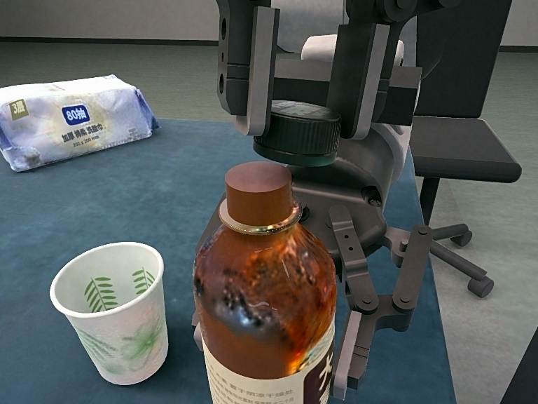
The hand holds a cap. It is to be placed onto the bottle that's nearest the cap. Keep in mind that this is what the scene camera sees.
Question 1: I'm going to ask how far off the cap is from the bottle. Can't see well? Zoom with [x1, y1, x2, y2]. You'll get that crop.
[170, 30, 390, 250]
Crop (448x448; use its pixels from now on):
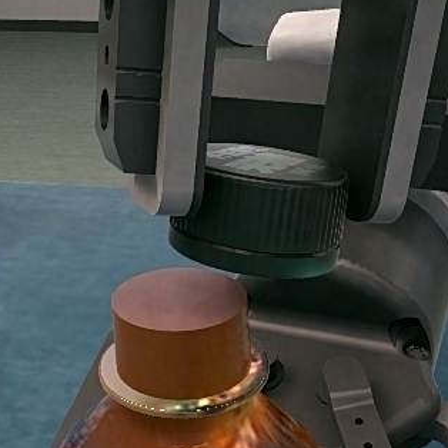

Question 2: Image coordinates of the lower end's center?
(252, 249)

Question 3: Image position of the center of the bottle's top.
(179, 296)

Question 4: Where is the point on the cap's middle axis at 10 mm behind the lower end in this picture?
(260, 194)

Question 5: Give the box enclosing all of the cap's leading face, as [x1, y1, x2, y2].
[167, 223, 336, 279]

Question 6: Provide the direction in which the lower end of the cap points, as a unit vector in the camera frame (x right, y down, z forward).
[-0.12, 0.90, 0.41]

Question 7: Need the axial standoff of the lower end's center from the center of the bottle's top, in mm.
8.3

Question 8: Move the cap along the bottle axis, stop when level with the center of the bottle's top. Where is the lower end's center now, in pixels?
(251, 290)

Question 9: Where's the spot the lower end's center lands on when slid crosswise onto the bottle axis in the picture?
(178, 255)

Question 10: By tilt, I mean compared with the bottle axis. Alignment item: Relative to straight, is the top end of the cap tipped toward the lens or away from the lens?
The top end is tipped 7° away from the lens.

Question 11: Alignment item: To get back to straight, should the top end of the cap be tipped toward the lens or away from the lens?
The top end should be tipped 7° toward the lens.

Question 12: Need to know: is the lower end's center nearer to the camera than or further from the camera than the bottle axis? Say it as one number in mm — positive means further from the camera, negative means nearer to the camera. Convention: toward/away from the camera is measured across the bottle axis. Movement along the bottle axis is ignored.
2.3

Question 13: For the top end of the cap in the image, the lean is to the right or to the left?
right

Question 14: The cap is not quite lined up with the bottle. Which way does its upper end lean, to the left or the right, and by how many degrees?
To the right, 8°

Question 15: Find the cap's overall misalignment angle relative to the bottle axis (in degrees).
10
